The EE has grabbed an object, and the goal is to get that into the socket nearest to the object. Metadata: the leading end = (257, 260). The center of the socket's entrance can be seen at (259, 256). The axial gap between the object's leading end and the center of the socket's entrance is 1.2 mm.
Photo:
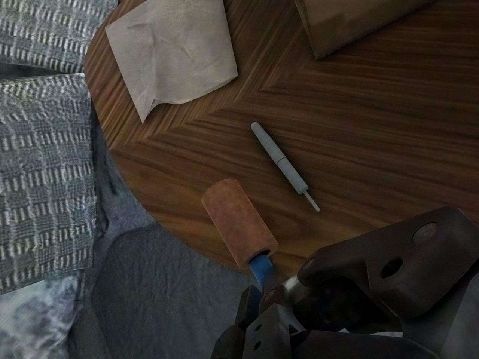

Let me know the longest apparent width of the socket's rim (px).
26
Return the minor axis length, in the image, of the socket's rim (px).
6
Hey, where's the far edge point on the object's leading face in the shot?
(259, 263)
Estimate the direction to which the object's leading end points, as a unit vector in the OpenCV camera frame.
[-0.47, -0.69, 0.55]
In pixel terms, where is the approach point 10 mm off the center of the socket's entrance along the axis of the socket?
(269, 273)
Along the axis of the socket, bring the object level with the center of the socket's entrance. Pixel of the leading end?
(256, 258)
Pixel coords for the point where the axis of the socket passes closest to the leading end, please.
(260, 258)
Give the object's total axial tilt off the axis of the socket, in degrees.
6
